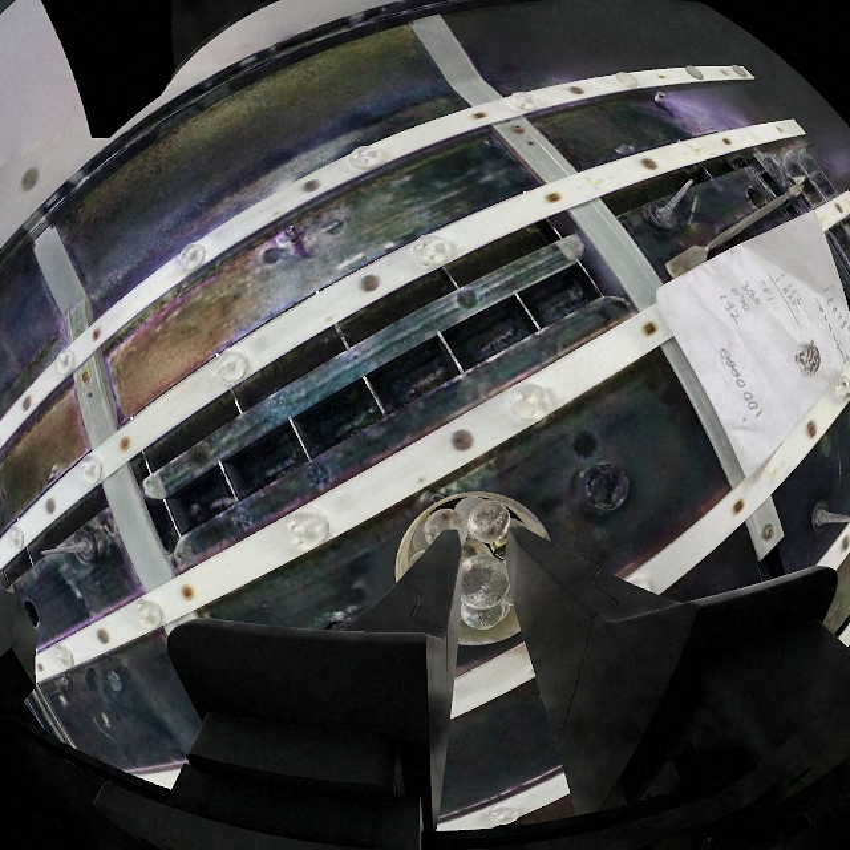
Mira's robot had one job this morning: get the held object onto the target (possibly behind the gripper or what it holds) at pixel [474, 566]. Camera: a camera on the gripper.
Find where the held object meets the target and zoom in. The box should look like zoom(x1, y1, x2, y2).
zoom(400, 500, 540, 640)
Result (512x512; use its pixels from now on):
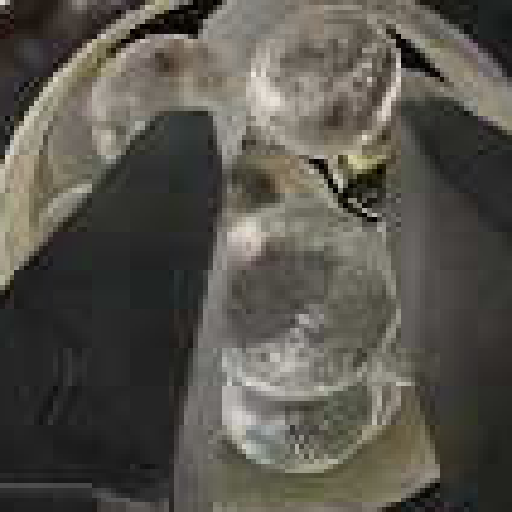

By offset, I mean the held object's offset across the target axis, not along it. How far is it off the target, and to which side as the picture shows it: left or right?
1.1 mm to the left

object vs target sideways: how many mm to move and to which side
1.1 mm, right

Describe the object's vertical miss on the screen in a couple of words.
Too far up

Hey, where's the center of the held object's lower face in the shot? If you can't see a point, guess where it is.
(298, 298)

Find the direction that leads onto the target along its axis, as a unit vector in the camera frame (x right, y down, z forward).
[0.03, 0.12, 0.99]

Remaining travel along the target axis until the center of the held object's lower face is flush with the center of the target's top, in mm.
Unclear from nearly end-on: roughly 31 to 47 mm. A side view would help.

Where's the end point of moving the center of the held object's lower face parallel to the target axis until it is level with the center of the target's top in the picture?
(260, 209)

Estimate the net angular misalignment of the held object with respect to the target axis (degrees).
1
